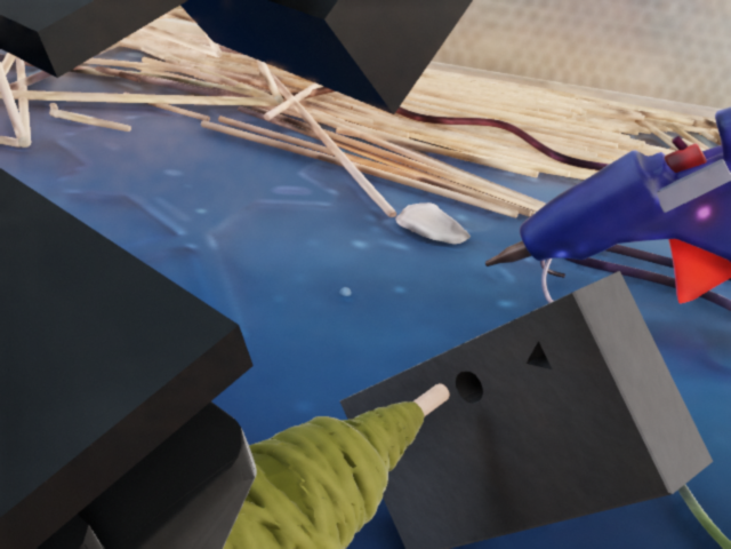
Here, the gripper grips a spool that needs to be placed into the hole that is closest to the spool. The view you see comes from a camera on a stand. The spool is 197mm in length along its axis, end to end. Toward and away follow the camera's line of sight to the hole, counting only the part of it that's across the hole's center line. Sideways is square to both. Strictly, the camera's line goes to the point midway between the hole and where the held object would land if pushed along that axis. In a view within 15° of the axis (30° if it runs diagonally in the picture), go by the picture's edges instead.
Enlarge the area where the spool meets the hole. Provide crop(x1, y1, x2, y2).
crop(350, 300, 540, 490)
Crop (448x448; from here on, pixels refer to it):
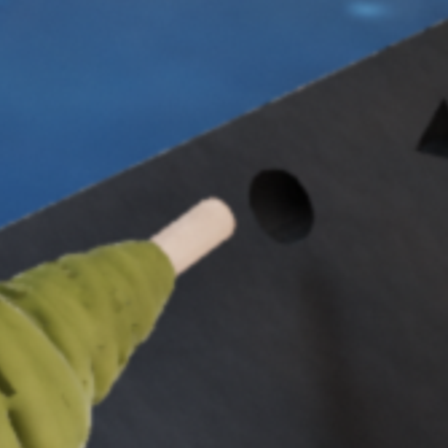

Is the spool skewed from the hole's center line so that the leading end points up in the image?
yes

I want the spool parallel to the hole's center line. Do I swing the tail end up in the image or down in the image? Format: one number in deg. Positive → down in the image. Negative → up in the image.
-8

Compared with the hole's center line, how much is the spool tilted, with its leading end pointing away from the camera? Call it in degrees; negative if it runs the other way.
-8

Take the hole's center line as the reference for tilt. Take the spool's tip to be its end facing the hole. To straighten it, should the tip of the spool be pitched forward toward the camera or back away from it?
The tip should be pitched back away from the camera.

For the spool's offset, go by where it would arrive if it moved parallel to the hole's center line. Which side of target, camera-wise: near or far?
Near.

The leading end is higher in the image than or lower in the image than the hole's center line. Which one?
higher

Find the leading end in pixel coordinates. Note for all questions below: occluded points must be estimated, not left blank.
(221, 214)

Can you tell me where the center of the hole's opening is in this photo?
(281, 206)

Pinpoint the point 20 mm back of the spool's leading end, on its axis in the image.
(83, 316)

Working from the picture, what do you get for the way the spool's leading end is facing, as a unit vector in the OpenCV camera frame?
[0.70, -0.41, 0.59]

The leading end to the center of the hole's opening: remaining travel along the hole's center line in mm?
10.6 mm

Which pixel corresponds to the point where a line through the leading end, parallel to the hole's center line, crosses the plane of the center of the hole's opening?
(286, 182)

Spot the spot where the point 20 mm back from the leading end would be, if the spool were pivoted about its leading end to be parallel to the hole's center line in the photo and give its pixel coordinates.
(85, 282)
